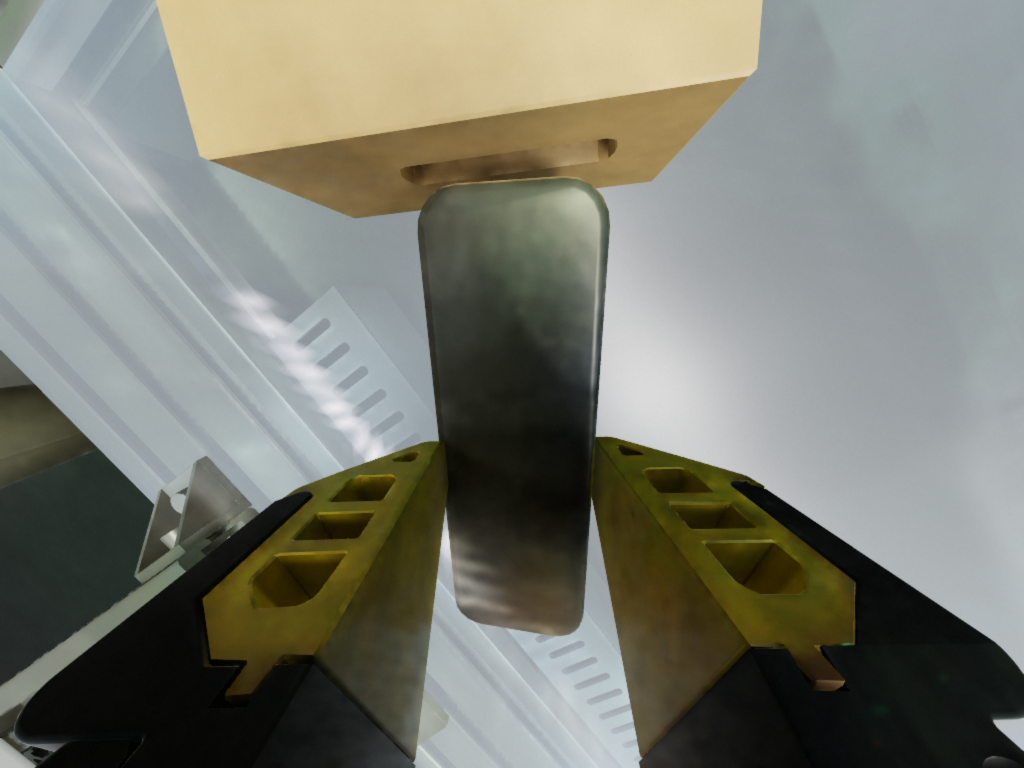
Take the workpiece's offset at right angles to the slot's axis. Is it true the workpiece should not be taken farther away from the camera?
No
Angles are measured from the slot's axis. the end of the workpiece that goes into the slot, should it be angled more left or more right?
left
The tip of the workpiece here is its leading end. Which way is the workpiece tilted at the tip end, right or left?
Right
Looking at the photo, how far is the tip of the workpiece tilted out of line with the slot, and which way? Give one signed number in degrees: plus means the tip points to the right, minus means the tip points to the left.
3.9°
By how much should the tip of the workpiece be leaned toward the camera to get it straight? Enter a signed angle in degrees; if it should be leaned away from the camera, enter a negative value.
-4.6°
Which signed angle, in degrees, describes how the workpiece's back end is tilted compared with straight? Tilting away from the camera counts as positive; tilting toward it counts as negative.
+4.6°
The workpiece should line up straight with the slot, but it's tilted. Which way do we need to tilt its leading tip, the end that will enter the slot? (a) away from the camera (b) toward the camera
a
